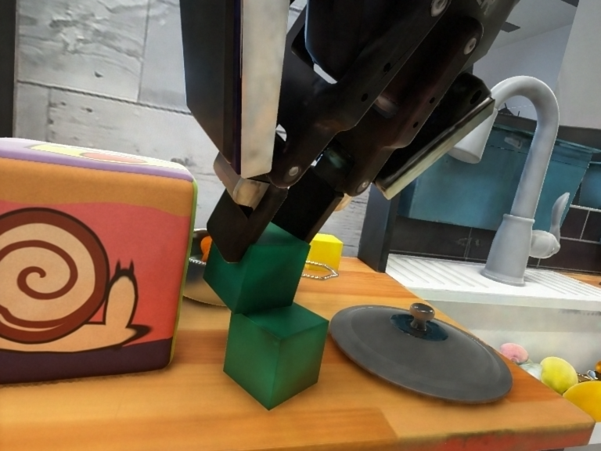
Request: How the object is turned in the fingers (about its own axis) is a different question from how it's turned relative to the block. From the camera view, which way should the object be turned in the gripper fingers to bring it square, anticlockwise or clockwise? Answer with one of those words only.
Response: anticlockwise
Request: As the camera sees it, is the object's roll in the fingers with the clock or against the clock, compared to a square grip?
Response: with the clock
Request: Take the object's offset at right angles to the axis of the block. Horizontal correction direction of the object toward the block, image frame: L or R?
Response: R
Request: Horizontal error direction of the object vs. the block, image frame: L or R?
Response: L
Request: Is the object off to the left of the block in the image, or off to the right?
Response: It's off to the left.
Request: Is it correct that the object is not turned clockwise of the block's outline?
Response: No
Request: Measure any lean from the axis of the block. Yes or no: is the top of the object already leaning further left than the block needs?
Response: no
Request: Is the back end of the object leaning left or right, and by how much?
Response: Right, 7°
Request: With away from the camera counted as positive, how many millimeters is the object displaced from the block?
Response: 10 mm
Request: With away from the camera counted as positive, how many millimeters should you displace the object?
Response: -10 mm
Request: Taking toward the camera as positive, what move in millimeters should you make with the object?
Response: 10 mm
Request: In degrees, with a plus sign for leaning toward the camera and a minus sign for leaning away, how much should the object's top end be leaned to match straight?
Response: -6°
